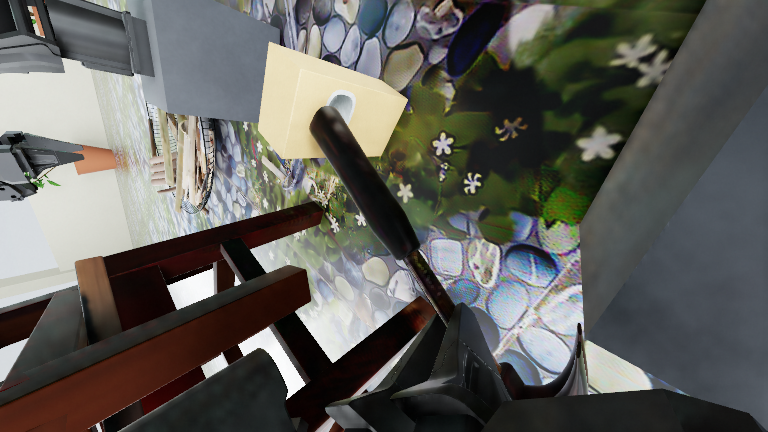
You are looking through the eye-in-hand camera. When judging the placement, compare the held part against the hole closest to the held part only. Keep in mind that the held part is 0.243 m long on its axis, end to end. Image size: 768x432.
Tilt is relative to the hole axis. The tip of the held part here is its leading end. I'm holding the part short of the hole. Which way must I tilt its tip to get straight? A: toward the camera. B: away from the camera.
B

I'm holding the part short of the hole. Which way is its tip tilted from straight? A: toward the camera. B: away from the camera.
A

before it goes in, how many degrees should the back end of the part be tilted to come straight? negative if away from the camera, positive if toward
+3.6°

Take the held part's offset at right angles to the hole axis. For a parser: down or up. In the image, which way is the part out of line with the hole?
down

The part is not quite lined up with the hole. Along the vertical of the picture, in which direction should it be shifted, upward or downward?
Upward

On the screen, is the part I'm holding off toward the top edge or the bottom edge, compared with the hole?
bottom

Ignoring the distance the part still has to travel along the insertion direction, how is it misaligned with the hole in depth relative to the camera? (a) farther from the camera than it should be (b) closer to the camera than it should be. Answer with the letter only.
b

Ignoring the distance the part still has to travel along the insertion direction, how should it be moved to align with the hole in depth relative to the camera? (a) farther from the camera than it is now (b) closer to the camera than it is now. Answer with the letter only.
a

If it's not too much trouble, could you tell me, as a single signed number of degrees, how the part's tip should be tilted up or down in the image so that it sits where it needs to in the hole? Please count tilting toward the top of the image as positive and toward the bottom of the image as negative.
-11.6°
